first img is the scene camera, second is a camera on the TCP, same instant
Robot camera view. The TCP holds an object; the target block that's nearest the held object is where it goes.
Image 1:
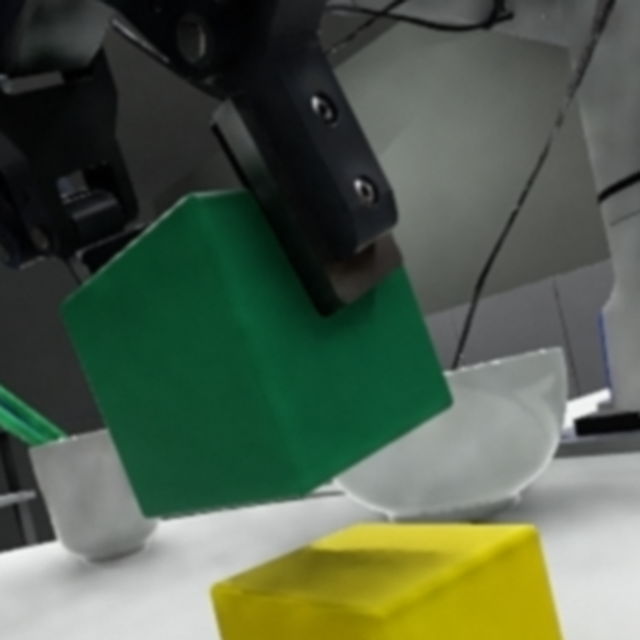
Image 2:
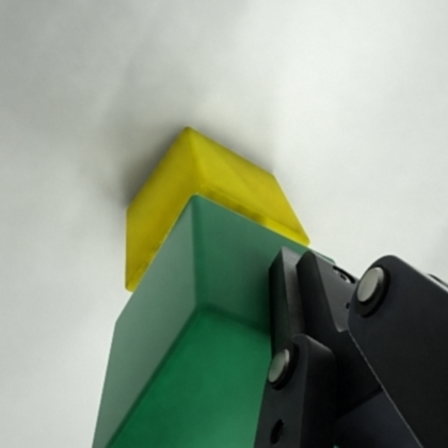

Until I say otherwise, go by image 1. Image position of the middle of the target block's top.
[364, 555]

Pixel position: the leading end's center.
[296, 465]

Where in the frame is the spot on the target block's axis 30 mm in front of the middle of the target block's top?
[331, 414]

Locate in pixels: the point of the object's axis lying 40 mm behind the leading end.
[226, 285]

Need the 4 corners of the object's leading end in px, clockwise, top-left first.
[142, 523], [290, 446], [459, 405], [306, 499]

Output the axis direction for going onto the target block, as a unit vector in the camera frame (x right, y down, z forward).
[0.23, 0.97, 0.01]

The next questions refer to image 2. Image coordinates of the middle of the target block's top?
[220, 266]

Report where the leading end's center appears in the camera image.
[224, 290]

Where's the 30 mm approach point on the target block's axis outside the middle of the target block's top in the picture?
[237, 334]

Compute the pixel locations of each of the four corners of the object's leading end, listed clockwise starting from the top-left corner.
[193, 189], [335, 258], [251, 375], [113, 322]

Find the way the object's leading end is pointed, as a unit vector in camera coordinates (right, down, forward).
[-0.10, -0.32, 0.94]

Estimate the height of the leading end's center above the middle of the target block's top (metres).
0.021 m

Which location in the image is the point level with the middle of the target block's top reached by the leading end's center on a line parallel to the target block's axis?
[214, 246]

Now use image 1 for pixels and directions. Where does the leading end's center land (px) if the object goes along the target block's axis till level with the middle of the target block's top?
[319, 564]

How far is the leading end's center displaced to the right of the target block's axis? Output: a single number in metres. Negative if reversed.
-0.010

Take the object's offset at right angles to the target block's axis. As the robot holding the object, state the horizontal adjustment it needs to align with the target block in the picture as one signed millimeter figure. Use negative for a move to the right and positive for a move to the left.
-10 mm

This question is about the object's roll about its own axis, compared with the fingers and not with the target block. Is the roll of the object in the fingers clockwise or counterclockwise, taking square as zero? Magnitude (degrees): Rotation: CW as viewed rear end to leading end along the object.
counterclockwise, 1°

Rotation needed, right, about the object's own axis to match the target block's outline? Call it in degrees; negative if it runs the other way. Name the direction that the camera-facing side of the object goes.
-5

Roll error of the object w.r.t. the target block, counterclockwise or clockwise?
counterclockwise

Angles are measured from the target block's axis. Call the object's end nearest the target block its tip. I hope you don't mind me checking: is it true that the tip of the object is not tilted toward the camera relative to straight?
Yes

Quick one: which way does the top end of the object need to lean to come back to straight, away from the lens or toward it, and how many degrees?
Away from the lens, 3°

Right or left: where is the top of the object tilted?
left

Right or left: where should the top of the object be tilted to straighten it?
right
